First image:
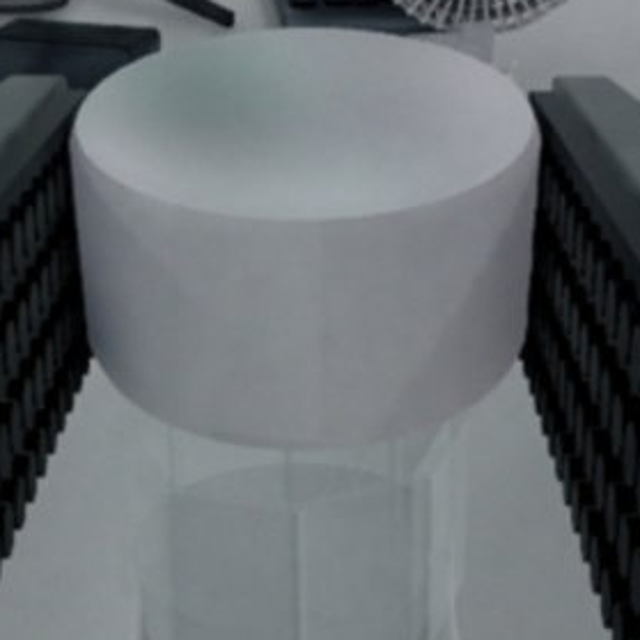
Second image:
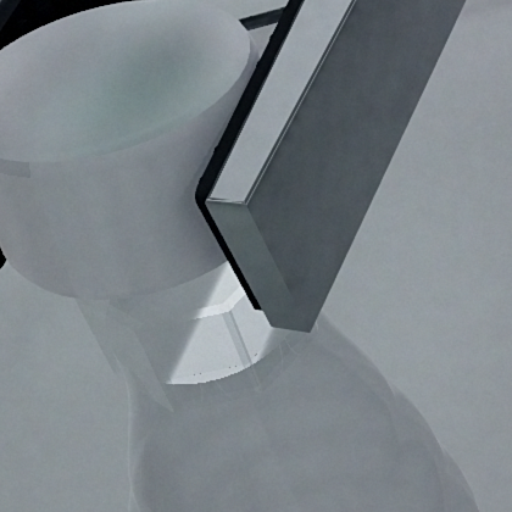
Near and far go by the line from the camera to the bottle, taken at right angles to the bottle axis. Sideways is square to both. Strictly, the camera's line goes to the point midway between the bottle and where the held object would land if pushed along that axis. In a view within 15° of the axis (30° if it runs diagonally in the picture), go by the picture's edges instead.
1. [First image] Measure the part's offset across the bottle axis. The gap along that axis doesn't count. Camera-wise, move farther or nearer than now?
Nearer
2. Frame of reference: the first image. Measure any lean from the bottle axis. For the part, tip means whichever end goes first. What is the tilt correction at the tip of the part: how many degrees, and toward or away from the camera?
7.4° toward the camera
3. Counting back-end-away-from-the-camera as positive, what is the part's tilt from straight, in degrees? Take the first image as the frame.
-7.4 degrees
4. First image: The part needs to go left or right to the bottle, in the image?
Left
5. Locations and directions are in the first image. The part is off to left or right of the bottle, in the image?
Right
